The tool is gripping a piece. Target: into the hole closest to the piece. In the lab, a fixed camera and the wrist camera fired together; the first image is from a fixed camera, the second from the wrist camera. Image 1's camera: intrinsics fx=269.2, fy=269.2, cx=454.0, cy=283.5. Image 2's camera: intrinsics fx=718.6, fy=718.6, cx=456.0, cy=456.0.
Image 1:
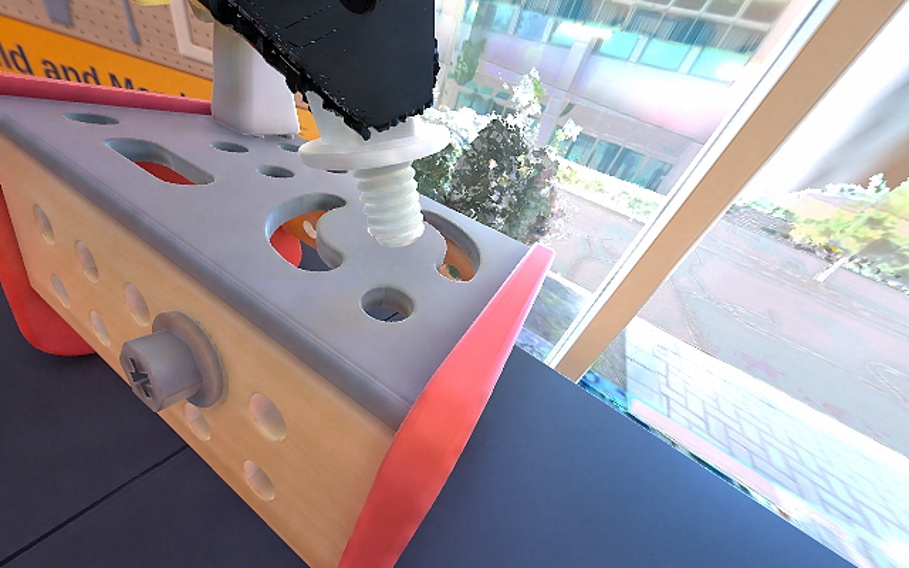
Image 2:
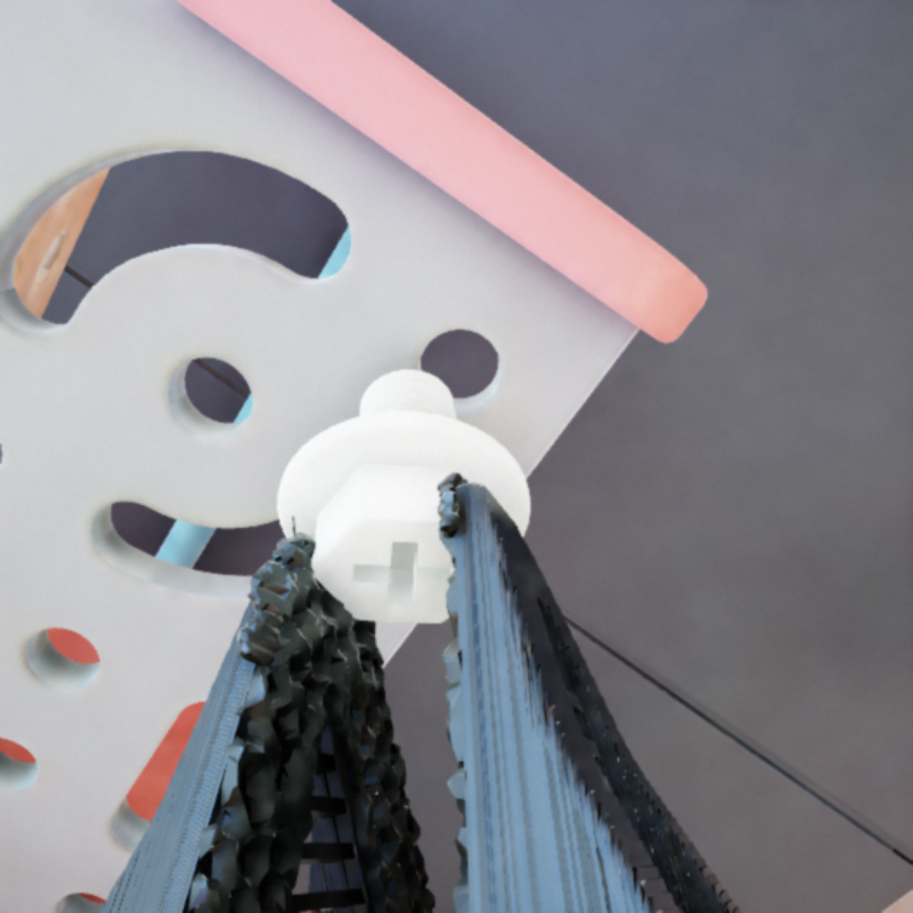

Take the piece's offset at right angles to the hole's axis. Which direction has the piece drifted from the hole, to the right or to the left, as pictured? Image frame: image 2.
It has drifted to the left.

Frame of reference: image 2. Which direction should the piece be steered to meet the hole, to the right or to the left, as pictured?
It should be steered to the right.

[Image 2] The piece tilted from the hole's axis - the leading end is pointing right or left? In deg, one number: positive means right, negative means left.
-2.0

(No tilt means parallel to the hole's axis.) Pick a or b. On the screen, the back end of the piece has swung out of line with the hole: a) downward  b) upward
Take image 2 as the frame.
a

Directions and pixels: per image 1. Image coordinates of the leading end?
(400, 236)

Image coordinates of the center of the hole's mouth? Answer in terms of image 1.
(388, 302)

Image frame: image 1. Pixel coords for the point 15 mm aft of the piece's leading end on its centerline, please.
(388, 184)

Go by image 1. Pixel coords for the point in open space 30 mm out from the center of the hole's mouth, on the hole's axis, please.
(408, 207)

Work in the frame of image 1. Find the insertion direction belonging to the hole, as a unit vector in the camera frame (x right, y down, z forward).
[-0.29, 0.80, 0.53]

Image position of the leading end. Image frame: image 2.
(409, 399)

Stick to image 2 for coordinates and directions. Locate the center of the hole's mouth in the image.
(460, 371)

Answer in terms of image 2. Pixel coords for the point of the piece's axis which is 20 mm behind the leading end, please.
(407, 487)

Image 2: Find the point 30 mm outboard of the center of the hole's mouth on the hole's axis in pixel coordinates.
(460, 420)

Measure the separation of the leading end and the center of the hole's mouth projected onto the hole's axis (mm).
18.1

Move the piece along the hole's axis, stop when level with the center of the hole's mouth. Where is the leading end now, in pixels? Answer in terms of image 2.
(415, 372)

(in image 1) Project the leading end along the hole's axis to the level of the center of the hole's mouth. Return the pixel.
(390, 286)

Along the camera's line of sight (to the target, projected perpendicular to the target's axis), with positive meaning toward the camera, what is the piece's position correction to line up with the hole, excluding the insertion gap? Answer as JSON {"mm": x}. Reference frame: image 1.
{"mm": 8.1}

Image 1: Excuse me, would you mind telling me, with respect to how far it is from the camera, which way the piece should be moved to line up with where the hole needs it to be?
Nearer the camera
